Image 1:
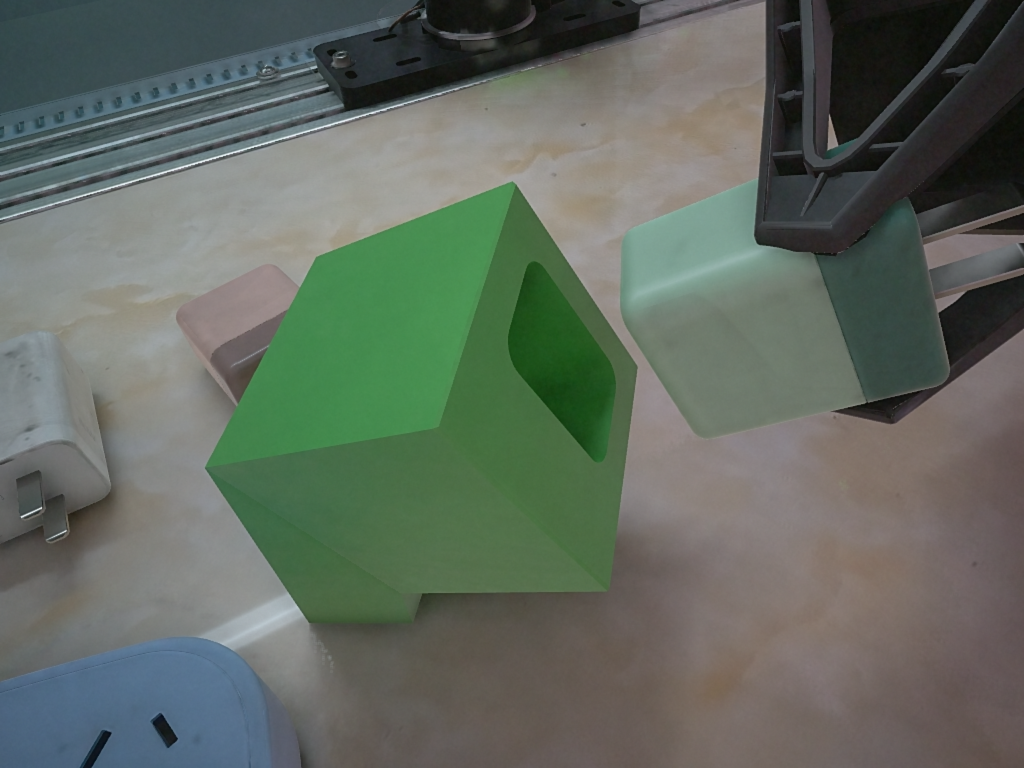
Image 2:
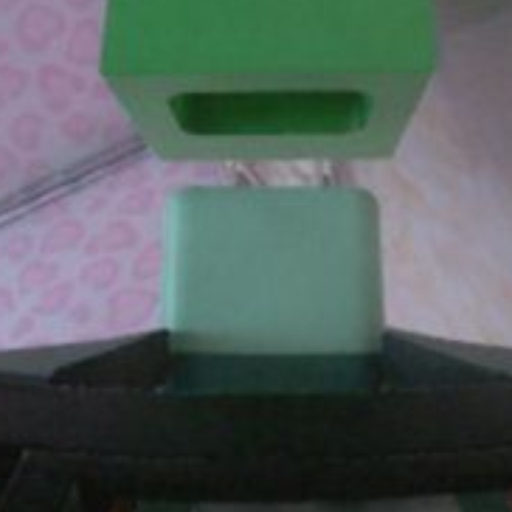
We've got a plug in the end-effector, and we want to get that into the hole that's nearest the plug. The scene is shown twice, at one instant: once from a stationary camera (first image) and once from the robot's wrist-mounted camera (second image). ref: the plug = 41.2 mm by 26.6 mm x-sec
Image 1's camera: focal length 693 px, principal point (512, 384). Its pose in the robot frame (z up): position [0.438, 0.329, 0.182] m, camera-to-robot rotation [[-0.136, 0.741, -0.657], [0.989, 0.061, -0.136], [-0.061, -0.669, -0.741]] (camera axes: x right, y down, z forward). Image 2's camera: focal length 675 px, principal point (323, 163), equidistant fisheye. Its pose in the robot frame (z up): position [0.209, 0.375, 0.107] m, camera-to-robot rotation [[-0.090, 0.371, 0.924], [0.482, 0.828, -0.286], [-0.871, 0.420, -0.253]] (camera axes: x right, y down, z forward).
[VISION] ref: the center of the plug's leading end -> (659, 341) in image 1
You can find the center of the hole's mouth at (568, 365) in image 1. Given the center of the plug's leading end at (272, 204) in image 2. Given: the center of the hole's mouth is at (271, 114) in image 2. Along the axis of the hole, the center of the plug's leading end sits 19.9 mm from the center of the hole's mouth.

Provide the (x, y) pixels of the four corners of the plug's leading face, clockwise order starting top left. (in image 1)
(616, 226), (692, 358), (698, 449), (614, 317)

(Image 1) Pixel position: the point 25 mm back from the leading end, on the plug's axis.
(790, 300)

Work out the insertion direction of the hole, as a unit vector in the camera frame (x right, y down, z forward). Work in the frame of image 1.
[-0.83, 0.17, 0.53]

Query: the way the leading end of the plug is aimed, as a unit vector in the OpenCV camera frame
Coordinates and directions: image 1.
[-0.85, 0.27, 0.46]

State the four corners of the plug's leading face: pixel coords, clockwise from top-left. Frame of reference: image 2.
(165, 181), (379, 182), (362, 223), (182, 222)

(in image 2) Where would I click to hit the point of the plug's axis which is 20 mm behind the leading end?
(272, 301)

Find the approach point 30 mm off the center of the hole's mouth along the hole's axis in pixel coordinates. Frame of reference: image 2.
(272, 255)

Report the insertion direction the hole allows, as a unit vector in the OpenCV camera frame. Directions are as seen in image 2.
[-0.02, -0.96, 0.27]

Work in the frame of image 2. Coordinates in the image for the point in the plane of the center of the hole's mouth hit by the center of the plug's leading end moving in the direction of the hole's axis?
(272, 112)

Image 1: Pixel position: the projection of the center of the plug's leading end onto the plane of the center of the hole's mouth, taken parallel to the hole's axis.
(570, 359)

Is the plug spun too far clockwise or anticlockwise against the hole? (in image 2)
clockwise

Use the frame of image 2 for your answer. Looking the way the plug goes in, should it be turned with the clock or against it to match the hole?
Against it

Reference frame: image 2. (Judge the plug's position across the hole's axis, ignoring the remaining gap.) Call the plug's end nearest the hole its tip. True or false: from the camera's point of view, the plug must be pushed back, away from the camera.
True

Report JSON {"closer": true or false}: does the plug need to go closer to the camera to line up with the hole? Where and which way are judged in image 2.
{"closer": false}

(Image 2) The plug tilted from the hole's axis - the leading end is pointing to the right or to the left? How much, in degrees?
Right, 1°

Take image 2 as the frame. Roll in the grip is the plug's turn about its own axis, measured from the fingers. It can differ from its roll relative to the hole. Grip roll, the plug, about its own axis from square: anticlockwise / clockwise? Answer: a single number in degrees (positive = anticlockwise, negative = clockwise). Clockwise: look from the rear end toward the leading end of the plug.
0

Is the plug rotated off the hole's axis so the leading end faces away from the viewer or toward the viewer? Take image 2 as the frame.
Away

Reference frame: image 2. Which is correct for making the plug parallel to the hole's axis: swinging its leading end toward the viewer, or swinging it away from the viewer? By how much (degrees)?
Toward, 7°
